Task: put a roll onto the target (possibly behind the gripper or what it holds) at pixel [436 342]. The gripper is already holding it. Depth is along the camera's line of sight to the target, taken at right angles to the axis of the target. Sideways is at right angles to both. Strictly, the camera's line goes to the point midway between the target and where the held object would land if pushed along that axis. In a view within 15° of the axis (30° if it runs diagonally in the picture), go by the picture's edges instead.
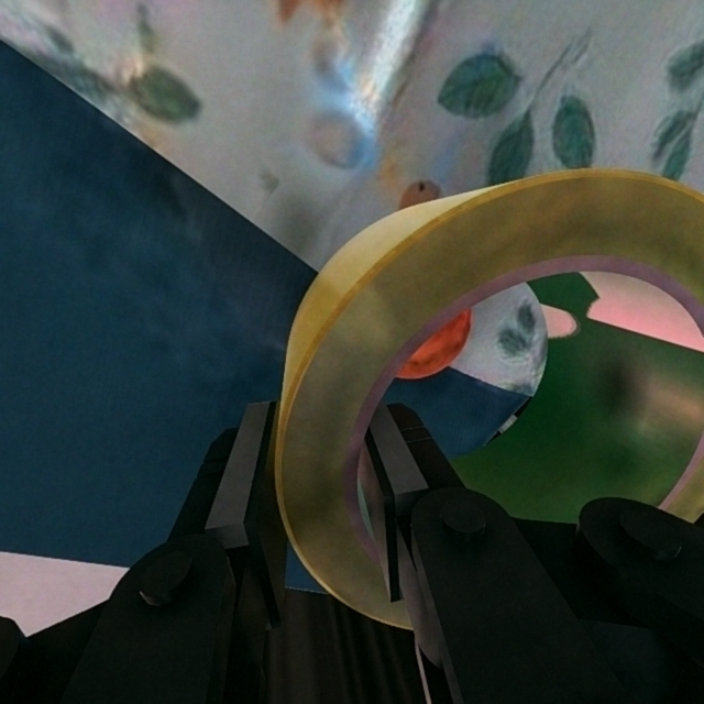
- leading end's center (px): (444,369)
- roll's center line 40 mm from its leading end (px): (518,440)
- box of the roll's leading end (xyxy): [287, 198, 587, 494]
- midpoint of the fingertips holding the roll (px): (319,444)
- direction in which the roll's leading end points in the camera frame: [-0.15, -0.34, 0.93]
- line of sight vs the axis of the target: 37°
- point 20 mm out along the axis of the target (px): (467,369)
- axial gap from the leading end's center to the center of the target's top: 8.8 mm
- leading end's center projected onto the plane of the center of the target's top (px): (432,357)
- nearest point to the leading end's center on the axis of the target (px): (448,353)
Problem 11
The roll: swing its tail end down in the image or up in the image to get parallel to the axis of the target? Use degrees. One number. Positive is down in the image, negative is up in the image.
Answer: +1
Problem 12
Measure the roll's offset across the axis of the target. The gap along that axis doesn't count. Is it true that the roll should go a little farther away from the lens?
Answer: No
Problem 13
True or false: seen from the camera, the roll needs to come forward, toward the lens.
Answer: True
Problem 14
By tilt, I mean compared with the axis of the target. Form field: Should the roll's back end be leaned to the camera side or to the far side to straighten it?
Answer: The back end should be leaned 8° to the far side.
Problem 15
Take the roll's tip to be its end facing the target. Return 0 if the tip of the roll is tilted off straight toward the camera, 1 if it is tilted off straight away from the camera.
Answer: 1
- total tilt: 8°
